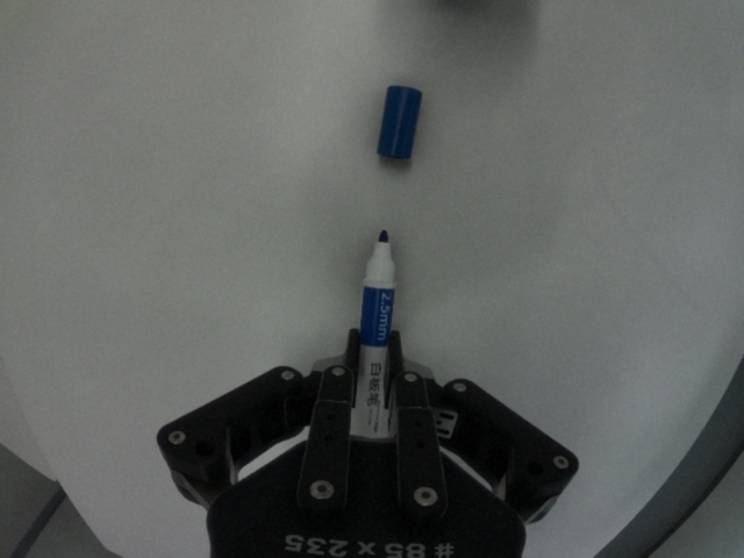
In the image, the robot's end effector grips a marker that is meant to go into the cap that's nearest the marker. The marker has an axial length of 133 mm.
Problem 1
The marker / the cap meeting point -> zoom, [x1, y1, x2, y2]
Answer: [310, 140, 500, 330]
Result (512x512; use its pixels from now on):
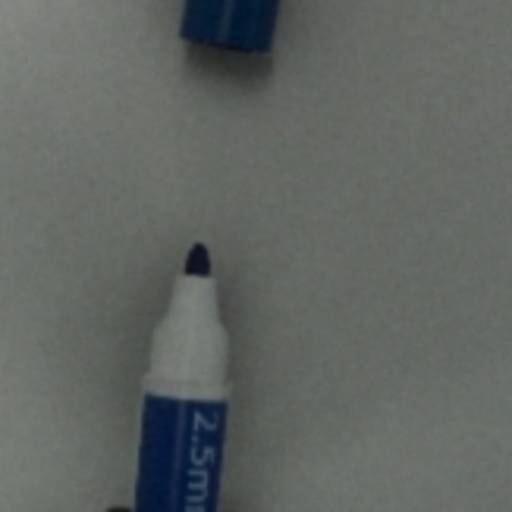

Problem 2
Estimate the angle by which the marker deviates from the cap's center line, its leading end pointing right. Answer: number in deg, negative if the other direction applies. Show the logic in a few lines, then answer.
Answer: Leading end at (199, 243)
30 mm back along its center line: (184, 412)
If it were straight, that would be at (171, 401)
The difference has a component of 14.2 px right
At about 5.55 px/mm, that's 14.2 / 5.55 = 2.6 mm
Its tail end leans asin(2.6 / 30) = 5° that way, so its leading end points left
So: -5

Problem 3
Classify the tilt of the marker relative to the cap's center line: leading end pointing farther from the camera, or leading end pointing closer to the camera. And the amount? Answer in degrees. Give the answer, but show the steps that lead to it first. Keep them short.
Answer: If it were straight, the marker would be seen about 100° from end-on
It's seen about 86° from end-on
Its tail end leans 100 - 86 = 14° closer to the camera, so its leading end points farther from the camera
So: farther, 14°

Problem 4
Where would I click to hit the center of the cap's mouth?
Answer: (224, 46)

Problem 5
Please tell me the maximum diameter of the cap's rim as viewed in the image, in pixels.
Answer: 81 px

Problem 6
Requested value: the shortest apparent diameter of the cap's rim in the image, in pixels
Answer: 4 px

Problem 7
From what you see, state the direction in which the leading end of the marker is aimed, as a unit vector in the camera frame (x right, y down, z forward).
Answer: [0.09, -0.99, -0.07]

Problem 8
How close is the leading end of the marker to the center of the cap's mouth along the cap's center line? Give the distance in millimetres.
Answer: 34.6 mm

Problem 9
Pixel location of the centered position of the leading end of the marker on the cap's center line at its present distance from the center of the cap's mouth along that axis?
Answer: (189, 240)

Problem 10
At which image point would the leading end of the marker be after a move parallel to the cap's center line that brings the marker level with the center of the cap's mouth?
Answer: (235, 48)
